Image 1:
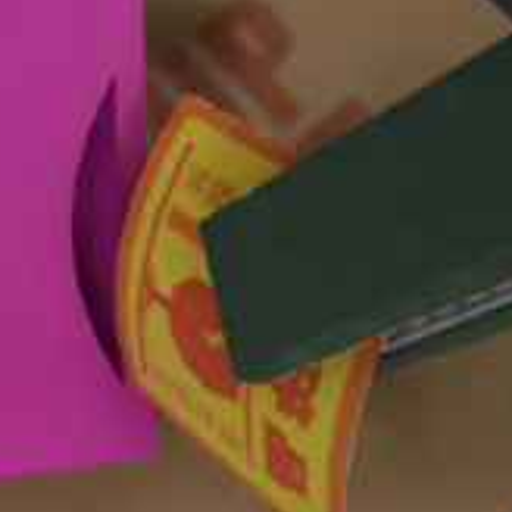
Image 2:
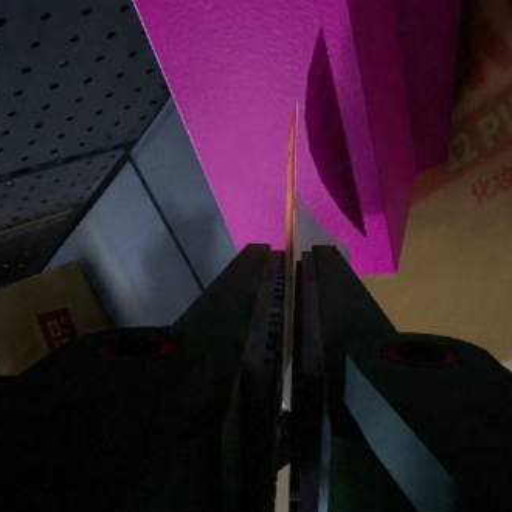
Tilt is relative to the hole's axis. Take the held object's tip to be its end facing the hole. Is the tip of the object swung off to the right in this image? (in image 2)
No.

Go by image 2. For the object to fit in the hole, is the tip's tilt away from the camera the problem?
No
